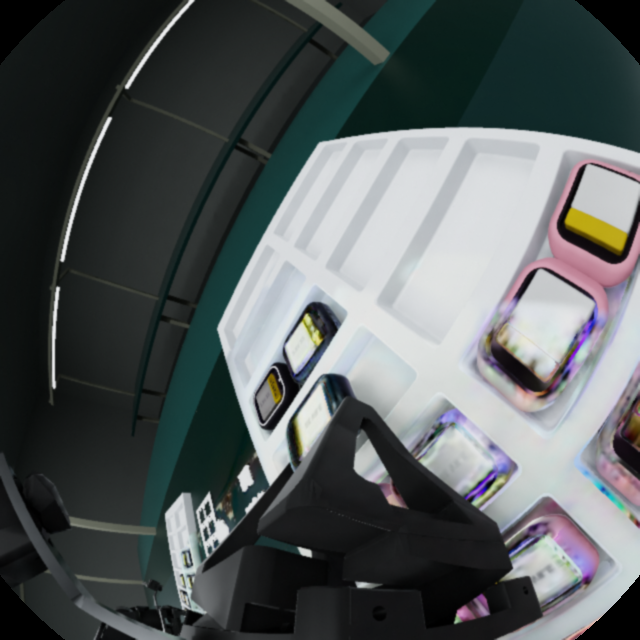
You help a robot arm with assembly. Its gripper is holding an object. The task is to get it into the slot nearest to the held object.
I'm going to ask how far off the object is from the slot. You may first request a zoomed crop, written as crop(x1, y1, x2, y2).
crop(270, 240, 590, 560)
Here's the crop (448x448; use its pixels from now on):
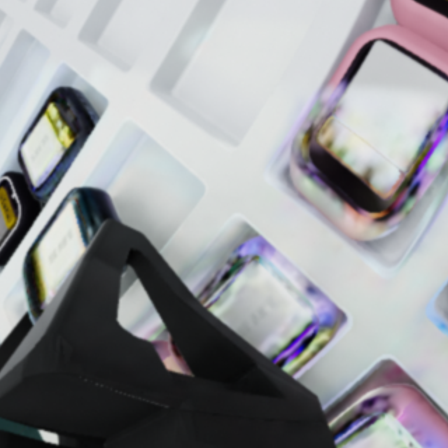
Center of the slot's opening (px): [78, 265]
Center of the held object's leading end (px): [83, 264]
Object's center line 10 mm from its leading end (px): [60, 258]
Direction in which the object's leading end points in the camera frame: [0.84, 0.38, 0.39]
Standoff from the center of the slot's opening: 5.5 mm
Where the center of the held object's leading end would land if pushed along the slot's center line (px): [94, 264]
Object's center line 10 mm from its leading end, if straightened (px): [62, 263]

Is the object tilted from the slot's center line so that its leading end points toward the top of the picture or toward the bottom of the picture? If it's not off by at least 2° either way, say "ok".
Down

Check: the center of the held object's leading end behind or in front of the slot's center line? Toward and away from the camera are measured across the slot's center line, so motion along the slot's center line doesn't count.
In front

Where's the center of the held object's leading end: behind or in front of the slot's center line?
In front

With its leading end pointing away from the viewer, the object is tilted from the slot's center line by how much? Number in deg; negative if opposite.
-8.9

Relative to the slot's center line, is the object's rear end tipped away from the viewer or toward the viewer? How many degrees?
Away, 8.9°
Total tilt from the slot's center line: 13.8°
